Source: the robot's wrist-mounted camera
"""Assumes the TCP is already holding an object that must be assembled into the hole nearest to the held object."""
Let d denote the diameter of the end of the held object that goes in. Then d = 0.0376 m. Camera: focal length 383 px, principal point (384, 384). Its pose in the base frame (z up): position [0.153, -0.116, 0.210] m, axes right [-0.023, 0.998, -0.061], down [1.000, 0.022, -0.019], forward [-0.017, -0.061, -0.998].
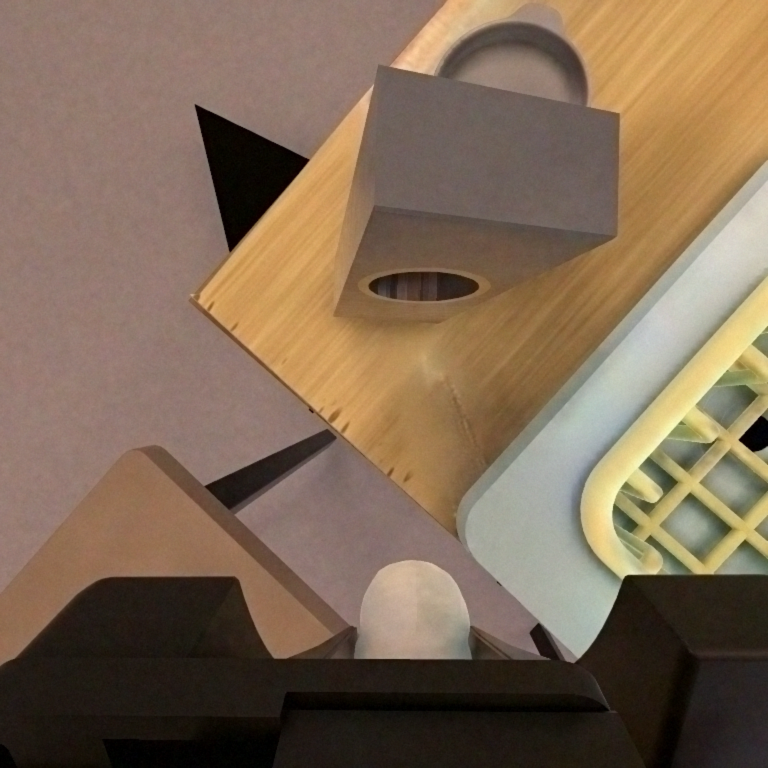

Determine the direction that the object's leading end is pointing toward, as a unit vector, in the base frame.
[-1.00, 0.01, 0.02]

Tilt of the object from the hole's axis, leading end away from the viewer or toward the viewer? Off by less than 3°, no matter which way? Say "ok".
ok

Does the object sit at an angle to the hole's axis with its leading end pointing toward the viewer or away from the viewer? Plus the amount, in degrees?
1° toward

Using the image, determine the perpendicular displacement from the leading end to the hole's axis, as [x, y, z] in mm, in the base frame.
[0.0, -0.3, -3.5]

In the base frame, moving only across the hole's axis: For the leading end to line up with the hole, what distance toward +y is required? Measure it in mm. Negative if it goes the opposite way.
0

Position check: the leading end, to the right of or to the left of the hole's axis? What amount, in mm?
0 mm

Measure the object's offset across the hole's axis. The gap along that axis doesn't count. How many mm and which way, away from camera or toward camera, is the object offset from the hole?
3 mm toward the camera.

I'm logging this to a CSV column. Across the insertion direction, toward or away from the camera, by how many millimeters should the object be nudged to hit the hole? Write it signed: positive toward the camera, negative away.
-3
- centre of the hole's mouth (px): (422, 288)
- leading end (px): (416, 565)
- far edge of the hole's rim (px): (422, 301)
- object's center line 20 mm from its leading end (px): (414, 622)
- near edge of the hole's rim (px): (423, 271)
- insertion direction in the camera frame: [0.03, -1.00, 0.02]
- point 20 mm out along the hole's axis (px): (421, 343)
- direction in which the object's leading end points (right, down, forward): [0.03, -1.00, 0.00]
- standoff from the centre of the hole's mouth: 97 mm
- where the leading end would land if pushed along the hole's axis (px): (424, 285)
